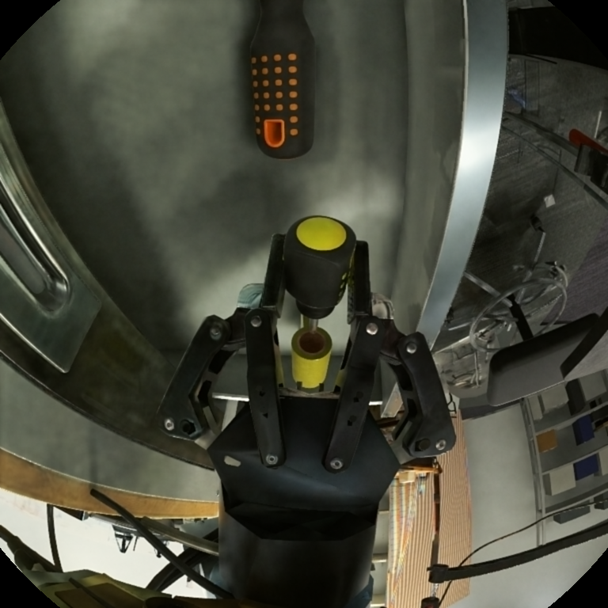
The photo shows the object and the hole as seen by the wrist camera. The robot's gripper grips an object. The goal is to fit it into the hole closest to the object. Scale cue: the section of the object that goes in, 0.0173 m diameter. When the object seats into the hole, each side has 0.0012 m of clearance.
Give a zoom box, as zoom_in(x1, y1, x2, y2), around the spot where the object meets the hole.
zoom_in(260, 260, 370, 370)
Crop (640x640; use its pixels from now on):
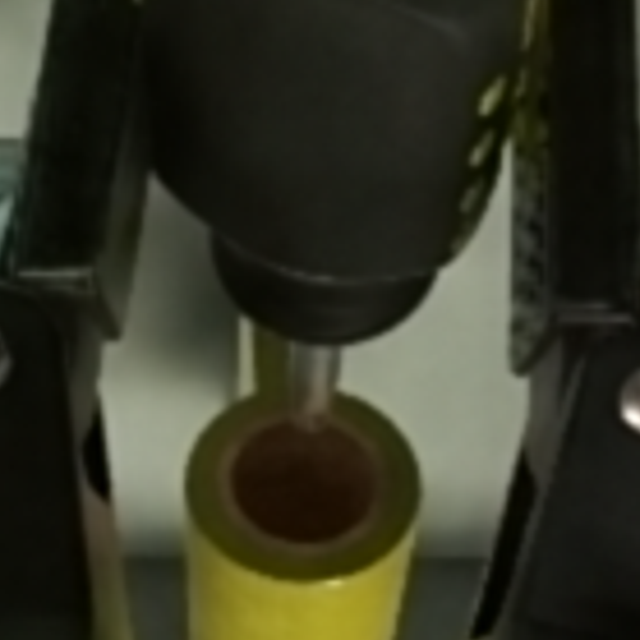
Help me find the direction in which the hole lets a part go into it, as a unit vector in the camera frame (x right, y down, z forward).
[-0.02, 0.65, 0.76]
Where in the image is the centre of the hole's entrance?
(303, 480)
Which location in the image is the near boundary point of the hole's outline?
(298, 543)
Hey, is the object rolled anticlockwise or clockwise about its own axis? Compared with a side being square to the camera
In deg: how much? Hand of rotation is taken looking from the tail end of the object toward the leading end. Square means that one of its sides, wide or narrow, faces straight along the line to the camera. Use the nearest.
4.0° clockwise
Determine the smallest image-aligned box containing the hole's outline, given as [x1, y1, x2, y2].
[231, 420, 376, 543]
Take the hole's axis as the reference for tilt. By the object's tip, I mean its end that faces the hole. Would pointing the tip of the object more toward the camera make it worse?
No
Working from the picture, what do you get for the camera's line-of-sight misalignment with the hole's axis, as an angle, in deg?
32.4
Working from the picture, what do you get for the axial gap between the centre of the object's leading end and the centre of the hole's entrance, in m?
0.013
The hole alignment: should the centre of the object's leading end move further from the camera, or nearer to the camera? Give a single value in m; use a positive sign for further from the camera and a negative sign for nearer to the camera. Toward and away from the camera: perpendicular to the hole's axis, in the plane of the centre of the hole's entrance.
0.000
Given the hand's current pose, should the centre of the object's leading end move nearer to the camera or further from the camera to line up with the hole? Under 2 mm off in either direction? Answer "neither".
neither
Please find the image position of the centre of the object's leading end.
(309, 428)
